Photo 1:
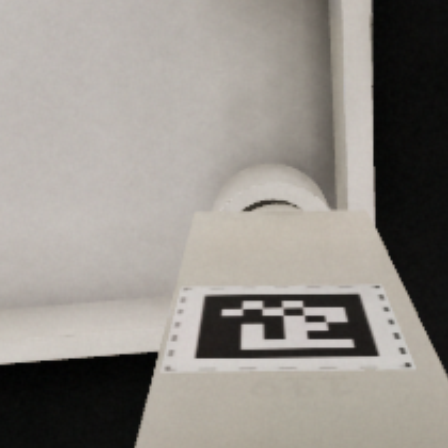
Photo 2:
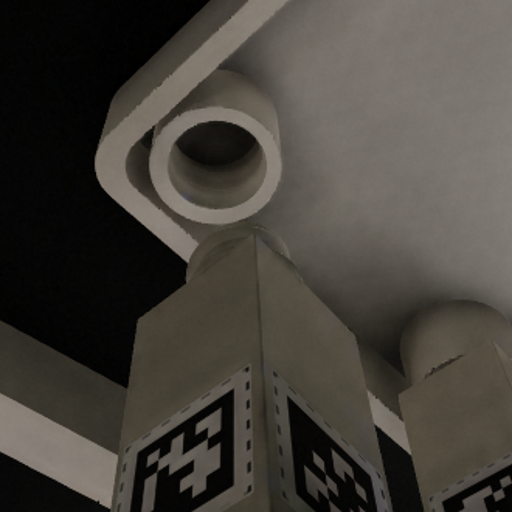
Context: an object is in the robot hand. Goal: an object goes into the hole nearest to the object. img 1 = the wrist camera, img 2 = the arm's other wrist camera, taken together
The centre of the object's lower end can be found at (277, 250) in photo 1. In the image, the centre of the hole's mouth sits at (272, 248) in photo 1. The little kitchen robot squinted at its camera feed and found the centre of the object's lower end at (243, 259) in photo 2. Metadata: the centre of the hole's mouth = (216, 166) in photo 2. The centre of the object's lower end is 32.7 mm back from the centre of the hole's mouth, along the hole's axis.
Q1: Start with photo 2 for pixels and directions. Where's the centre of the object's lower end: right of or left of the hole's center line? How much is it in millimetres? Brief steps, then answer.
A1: Leading end at (243, 259), hole at (216, 166)
Gap along the axis ≈ 32.7 mm
Pushed straight in, it lands at (242, 189)
Its miss has a component of 25.7 px right
Scale that way ≈ 4.05 px/mm
Offset = 25.7 / 4.05 = 6.3 mm
Final answer: Right, 6.3 mm
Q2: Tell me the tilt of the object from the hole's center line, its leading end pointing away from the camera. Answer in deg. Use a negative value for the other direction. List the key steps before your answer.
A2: If it were straight, the object would be seen about 32° from end-on
It's seen about 31° from end-on
Its tail end leans 32 - 31 = 1° towards the camera, so its leading end points away from the camera
Final answer: 1
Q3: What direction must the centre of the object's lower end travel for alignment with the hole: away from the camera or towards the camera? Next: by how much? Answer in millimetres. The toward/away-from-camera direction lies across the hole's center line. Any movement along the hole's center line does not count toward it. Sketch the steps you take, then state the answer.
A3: Photo 2: leading end at (243, 259), hole at (216, 166)
Photo 1: leading end at (277, 250), hole at (272, 248)
Let g be the gap along the axis, d the offset away from photo 2's camera, and s the offset to the right in photo 2
s ≈ 6.3 mm
In photo 2 it looks 20.1 mm out along the axis: 0.45 g + 0.89 d - 0.03 s = 20.1
In photo 1 it looks 0.6 mm out along the axis: 0.28 g - 0.61 d - 0.74 s = 0.6
Solving: g = 32.6 mm, d = 6.3 mm
Final answer: Towards, 6.3 mm
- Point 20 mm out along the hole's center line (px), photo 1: (276, 272)
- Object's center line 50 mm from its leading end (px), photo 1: (285, 346)
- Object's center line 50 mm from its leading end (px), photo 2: (248, 409)
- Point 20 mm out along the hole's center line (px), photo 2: (215, 205)
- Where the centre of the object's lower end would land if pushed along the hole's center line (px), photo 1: (270, 212)
